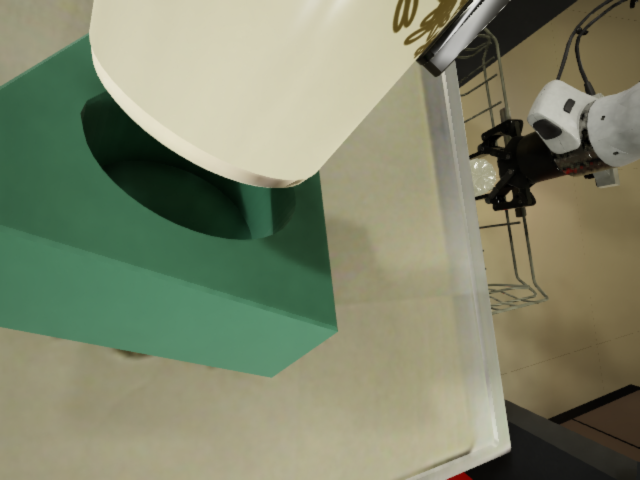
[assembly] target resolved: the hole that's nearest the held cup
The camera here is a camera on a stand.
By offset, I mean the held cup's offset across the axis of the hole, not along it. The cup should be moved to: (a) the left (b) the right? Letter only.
b

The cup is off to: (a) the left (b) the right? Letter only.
a

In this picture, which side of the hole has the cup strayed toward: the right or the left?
It has strayed toward the left.

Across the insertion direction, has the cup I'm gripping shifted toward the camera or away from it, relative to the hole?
It has shifted toward the camera.

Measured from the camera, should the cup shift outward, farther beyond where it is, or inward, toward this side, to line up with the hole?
Outward

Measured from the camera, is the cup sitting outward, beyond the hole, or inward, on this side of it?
Inward

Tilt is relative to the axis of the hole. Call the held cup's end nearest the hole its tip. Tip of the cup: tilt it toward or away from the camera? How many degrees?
Away, 2°
